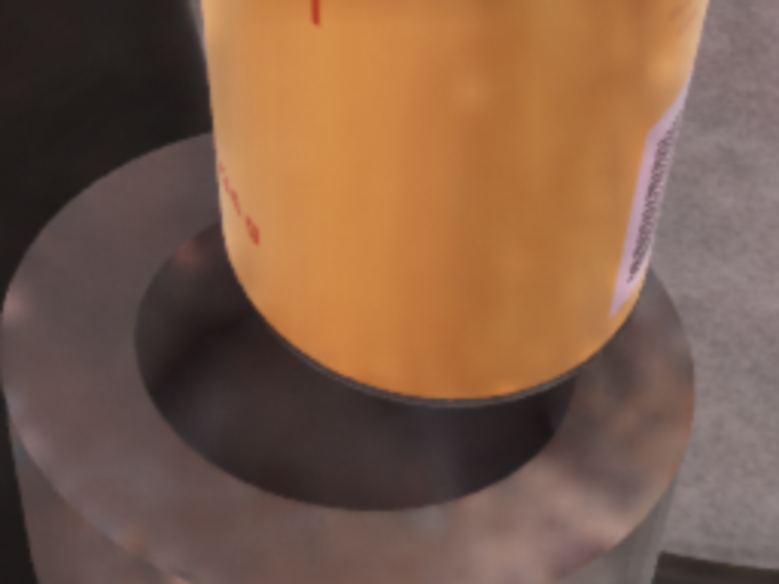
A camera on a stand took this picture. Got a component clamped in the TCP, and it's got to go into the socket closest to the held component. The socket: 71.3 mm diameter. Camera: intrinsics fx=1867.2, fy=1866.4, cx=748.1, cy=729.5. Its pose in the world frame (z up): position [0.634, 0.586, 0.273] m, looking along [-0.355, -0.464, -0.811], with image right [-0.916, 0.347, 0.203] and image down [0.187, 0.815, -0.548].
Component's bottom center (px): (439, 232)
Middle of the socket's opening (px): (361, 344)
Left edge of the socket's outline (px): (136, 320)
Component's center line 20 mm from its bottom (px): (445, 147)
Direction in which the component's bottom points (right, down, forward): [-0.19, 0.40, 0.90]
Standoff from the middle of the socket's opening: 17.3 mm
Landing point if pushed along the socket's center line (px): (432, 310)
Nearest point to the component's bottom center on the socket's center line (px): (365, 265)
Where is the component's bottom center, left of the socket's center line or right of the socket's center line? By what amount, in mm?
11.3 mm right
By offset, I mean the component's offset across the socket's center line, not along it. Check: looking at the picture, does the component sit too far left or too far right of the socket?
Too far right
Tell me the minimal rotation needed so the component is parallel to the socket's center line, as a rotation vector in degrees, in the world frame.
[9, -4, 0]
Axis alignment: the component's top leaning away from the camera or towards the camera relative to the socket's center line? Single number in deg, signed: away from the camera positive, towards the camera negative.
-10
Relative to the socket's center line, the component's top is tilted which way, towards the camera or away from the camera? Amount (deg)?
10° towards
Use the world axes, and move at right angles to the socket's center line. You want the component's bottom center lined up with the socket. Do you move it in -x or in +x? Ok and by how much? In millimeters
13.7 mm +x
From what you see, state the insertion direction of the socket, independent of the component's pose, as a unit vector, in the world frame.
[0.00, 0.00, -1.00]
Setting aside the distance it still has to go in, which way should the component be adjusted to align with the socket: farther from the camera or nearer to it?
Nearer
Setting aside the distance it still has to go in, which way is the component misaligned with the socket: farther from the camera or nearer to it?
Farther
